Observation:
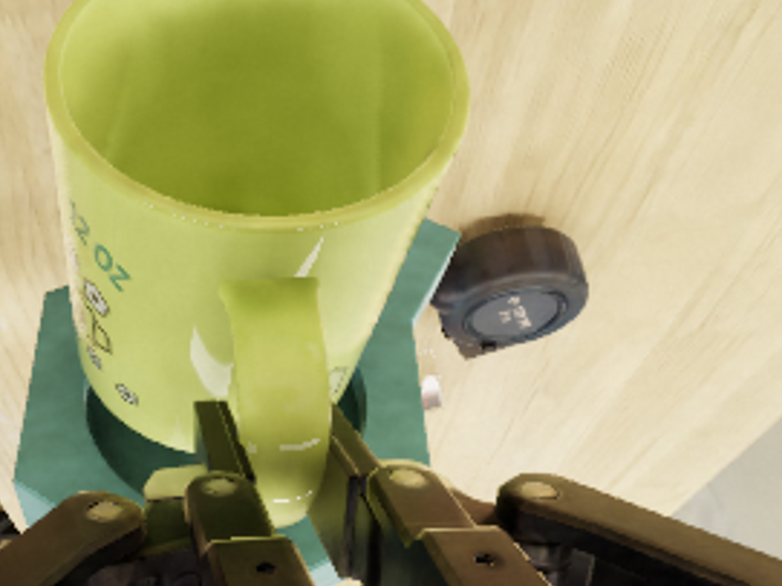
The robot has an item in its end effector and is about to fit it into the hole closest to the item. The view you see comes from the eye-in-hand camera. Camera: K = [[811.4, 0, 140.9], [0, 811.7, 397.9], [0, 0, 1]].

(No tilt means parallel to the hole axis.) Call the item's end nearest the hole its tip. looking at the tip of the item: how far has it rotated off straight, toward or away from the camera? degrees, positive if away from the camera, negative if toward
+2°

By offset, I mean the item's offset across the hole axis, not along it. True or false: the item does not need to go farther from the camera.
True

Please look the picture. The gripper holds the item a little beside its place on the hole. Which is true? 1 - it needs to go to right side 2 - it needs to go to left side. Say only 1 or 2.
1

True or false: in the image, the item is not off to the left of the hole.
False
